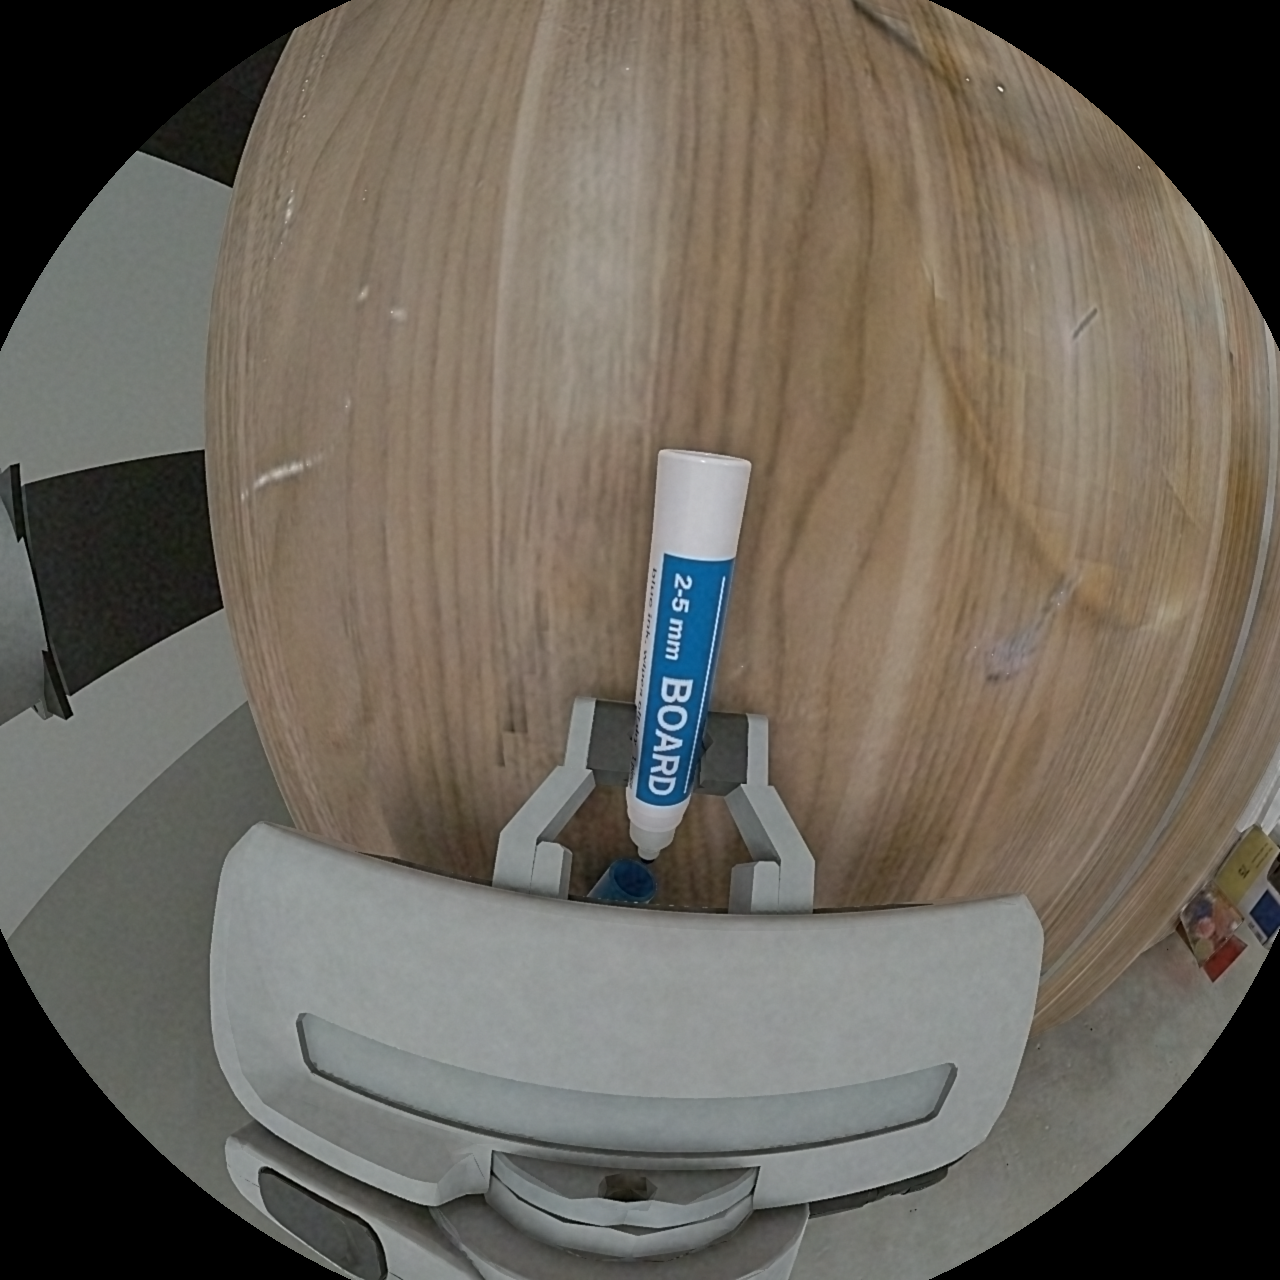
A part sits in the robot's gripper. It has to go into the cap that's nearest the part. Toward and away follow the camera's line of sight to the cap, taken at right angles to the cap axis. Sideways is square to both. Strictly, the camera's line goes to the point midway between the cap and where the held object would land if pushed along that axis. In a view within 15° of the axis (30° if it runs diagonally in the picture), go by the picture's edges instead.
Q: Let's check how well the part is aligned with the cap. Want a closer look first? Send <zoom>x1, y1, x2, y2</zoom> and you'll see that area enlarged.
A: <zoom>600, 790, 760, 950</zoom>
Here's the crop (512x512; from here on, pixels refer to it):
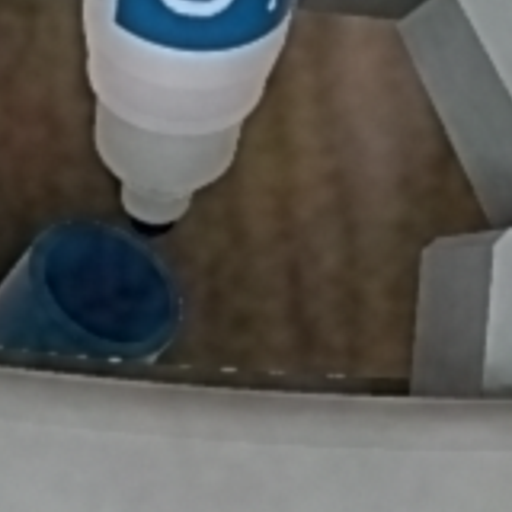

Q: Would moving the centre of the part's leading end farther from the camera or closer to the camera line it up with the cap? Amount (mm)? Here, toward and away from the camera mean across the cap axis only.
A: 1.9 mm farther

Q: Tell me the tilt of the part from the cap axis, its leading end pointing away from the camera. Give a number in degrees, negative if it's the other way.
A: 14

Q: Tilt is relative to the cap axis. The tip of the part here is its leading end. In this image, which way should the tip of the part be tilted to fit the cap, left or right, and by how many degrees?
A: Left, 18 degrees

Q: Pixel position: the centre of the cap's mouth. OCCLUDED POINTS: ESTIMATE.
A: (107, 285)

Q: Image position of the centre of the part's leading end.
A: (148, 236)

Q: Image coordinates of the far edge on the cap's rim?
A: (138, 249)

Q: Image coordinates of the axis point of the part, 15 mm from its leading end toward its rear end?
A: (165, 138)

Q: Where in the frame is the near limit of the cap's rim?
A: (75, 323)

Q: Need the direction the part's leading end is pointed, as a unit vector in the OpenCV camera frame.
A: [-0.09, 0.90, 0.43]

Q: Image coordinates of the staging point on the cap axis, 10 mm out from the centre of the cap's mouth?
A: (154, 230)

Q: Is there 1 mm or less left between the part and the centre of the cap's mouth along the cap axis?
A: no

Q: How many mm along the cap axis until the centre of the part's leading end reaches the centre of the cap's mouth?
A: 10.6 mm

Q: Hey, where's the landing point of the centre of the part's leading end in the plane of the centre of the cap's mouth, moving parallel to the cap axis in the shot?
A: (99, 295)
